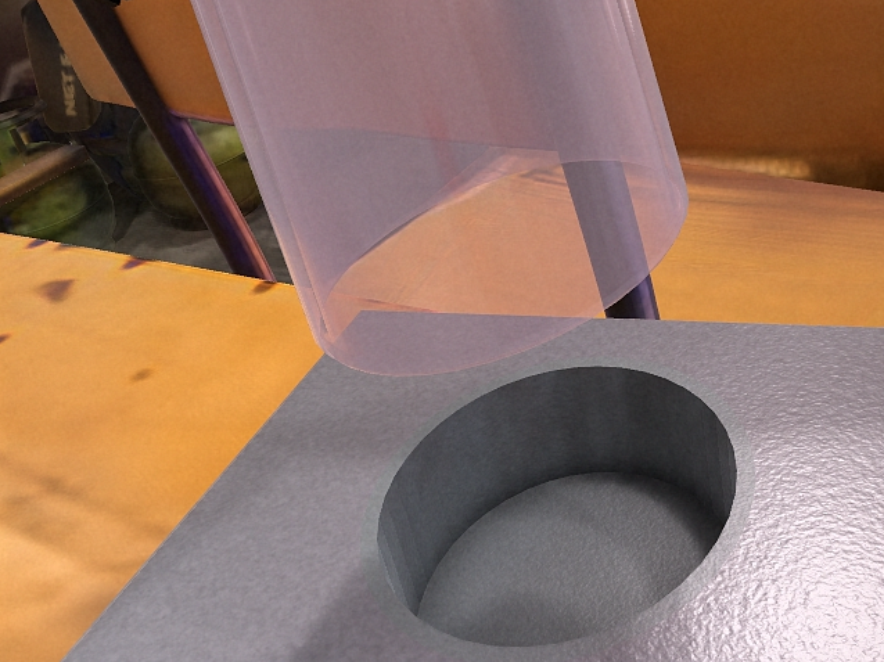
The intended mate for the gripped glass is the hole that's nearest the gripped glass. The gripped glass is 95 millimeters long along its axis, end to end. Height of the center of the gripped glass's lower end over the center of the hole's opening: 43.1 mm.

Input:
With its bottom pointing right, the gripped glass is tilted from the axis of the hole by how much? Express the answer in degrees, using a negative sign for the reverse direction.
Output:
4

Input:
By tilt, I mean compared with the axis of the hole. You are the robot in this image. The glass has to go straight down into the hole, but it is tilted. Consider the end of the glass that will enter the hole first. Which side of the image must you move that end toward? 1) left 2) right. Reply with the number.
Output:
1

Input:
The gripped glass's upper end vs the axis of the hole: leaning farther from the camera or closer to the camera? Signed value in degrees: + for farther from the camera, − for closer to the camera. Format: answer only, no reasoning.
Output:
2

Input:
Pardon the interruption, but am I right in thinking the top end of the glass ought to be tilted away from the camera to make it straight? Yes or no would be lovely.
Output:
No

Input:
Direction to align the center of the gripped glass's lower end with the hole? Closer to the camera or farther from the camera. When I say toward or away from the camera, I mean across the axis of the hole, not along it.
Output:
closer

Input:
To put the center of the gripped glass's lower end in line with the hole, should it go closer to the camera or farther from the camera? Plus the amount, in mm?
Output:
2.9 mm closer

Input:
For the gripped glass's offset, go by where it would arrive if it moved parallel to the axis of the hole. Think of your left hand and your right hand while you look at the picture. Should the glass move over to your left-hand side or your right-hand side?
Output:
It should move over to the right-hand side.

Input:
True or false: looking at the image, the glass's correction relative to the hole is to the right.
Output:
True
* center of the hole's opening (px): (553, 484)
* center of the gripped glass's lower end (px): (498, 254)
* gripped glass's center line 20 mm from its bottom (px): (460, 131)
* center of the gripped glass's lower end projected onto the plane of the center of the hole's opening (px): (545, 474)
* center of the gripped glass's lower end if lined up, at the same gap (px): (506, 261)
